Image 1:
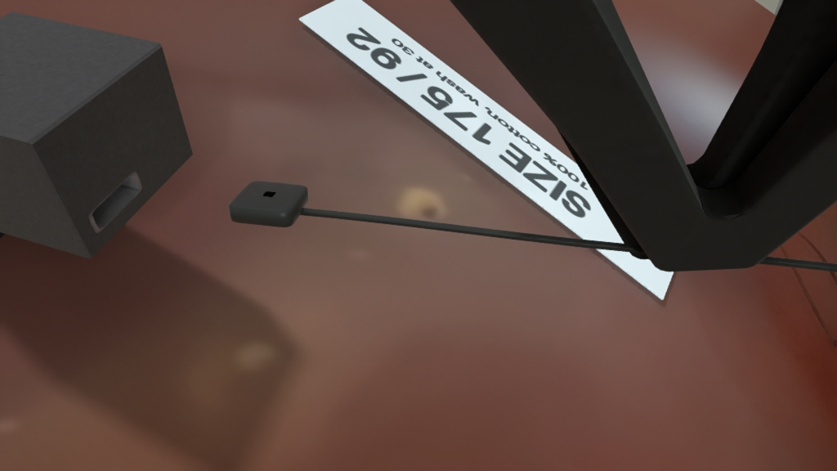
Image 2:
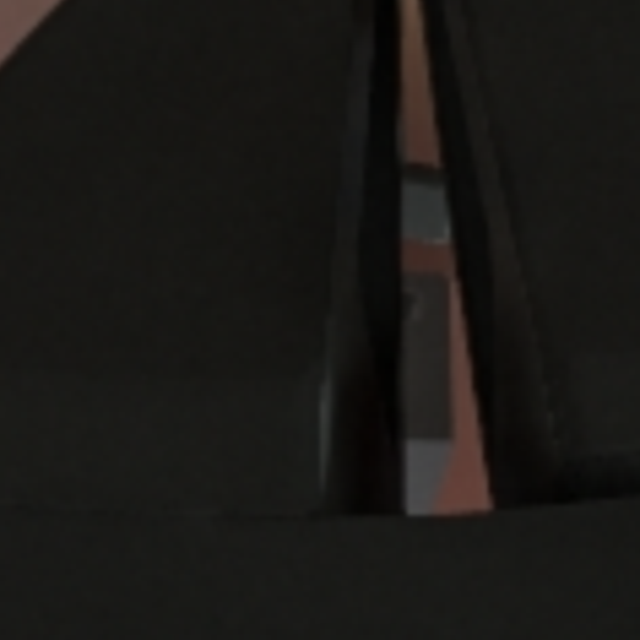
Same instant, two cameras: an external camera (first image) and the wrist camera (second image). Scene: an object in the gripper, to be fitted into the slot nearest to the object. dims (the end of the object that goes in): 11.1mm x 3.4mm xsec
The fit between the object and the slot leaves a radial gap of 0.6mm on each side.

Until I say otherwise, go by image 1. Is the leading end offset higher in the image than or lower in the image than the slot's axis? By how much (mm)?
Higher, 6.0 mm
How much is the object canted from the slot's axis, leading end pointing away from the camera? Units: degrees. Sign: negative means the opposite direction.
-3
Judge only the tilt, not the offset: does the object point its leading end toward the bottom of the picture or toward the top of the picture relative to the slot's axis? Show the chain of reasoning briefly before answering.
Leading end at (239, 199)
50 mm back along its center line: (533, 233)
If it were straight, that would be at (526, 274)
The difference has a component of 42.6 px toward the top of the picture
At about 6.31 px/mm, that's 42.6 / 6.31 = 6.8 mm
Its rear end leans asin(6.8 / 50) = 8° that way, so its leading end points toward the bottom of the picture
Answer: Down
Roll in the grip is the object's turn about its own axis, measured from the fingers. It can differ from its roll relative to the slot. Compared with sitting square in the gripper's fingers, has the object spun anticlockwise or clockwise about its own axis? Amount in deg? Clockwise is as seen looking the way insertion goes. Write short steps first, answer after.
Across its leading end, its midline runs from (238, 190) to (240, 208)
Square in the fingers, that would run from (236, 192) to (241, 206)
So it's rolled about 18° clockwise
Answer: Clockwise, 18°
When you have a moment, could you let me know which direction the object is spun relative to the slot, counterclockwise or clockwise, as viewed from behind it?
Clockwise
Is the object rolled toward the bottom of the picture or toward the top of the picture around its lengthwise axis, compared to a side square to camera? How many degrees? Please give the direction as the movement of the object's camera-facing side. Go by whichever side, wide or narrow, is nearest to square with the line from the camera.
Down, 29°
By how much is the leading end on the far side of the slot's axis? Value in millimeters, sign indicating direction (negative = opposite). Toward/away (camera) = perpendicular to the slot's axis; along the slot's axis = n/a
-7.6
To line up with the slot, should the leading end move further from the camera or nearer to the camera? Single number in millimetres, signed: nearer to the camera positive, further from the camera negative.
-7.6
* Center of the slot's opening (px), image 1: (116, 201)
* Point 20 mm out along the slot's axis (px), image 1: (209, 226)
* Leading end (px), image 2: (399, 228)
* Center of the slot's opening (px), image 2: (366, 302)
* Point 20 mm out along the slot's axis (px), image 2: (387, 207)
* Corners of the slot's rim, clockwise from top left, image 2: (316, 283), (417, 292), (417, 320), (314, 310)
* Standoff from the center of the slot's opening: 28.4 mm
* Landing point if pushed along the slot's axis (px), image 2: (368, 363)
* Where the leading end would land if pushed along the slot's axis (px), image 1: (97, 162)
